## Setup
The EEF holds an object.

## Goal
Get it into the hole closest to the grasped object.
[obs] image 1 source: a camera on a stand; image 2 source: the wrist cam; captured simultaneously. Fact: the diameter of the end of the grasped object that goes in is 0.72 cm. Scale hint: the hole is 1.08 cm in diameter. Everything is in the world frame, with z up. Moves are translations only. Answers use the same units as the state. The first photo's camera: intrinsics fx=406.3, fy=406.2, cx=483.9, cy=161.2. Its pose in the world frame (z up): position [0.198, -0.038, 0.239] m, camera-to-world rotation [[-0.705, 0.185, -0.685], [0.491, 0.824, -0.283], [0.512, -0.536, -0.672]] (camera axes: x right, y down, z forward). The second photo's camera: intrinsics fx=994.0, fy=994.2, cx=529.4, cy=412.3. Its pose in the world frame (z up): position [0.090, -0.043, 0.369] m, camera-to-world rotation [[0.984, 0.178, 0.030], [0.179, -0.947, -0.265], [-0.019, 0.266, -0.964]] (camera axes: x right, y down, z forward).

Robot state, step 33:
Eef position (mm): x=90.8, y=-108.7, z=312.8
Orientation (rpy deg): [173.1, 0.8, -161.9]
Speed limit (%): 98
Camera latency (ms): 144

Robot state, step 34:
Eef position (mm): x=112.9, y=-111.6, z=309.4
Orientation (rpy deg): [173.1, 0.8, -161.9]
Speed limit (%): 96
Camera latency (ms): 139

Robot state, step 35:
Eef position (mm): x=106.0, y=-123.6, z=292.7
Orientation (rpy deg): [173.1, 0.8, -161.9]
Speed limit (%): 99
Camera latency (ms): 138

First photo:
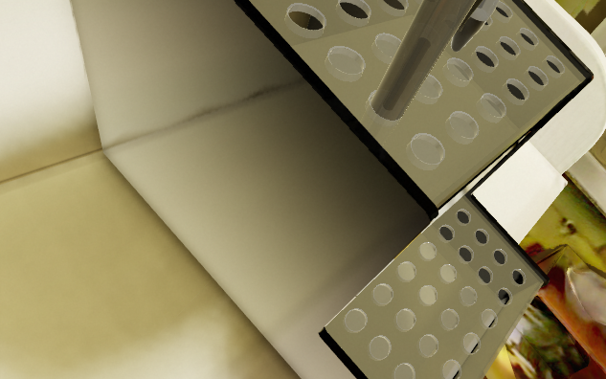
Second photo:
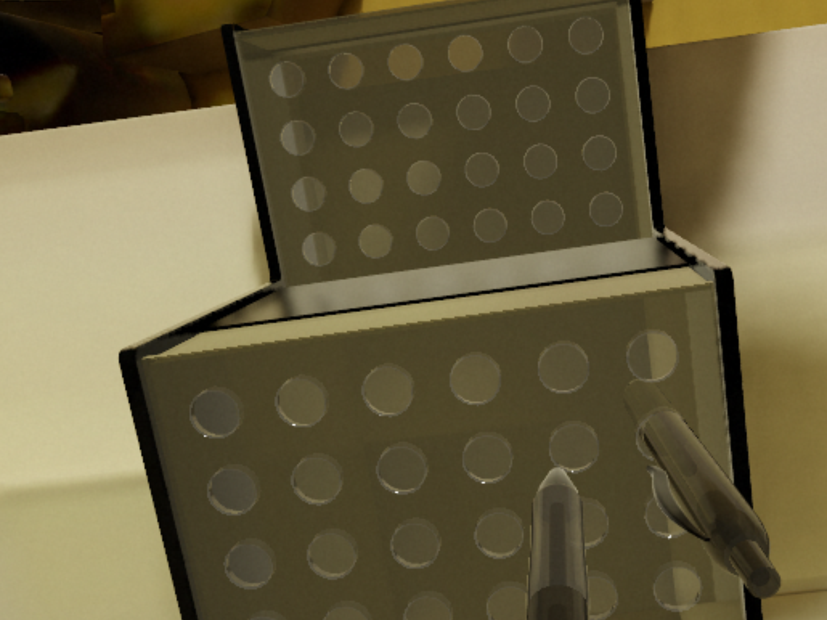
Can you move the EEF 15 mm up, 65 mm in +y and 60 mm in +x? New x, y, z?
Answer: x=166.0, y=-58.6, z=307.7

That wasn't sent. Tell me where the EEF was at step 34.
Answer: x=112.9, y=-111.6, z=309.4

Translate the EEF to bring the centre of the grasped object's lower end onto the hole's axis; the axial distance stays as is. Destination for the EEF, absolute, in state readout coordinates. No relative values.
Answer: x=109.8, y=-122.2, z=292.7

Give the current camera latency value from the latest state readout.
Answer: 138 ms
